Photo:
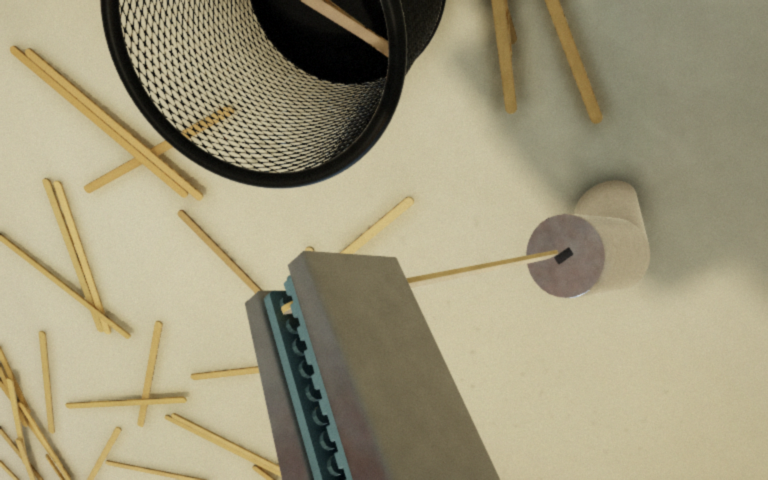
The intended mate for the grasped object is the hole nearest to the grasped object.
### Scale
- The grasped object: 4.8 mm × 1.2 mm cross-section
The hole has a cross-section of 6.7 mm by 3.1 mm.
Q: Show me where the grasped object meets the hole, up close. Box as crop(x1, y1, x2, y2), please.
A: crop(480, 180, 650, 350)
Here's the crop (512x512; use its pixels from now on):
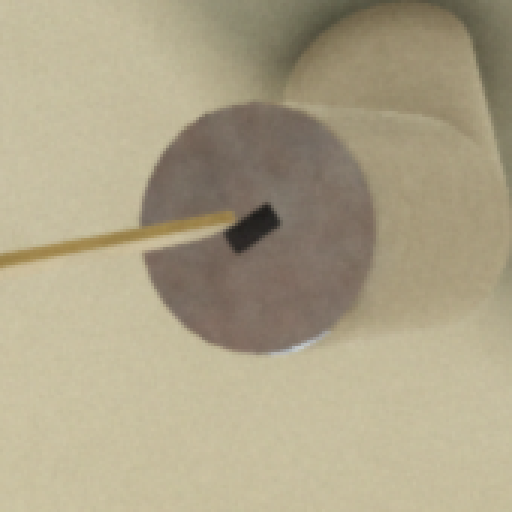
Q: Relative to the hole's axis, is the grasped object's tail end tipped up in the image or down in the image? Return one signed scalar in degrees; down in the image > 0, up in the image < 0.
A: +4.3
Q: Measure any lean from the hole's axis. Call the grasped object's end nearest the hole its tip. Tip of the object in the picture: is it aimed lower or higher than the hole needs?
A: higher
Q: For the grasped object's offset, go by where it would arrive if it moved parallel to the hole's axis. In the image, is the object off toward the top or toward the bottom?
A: Top
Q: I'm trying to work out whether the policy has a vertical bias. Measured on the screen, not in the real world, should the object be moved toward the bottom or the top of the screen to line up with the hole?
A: Bottom
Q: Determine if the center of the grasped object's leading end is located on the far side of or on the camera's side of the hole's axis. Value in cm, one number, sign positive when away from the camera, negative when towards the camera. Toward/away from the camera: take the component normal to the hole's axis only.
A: -0.75
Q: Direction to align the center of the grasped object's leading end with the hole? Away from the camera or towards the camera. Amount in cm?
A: Away, 0.75 cm
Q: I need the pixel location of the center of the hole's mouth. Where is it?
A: (252, 228)
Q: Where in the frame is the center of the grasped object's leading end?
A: (221, 223)
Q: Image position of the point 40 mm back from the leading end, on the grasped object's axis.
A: (25, 263)
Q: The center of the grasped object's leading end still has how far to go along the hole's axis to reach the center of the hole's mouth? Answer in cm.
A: 2.31 cm
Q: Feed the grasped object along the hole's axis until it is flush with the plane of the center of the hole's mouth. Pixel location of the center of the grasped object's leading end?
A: (314, 221)
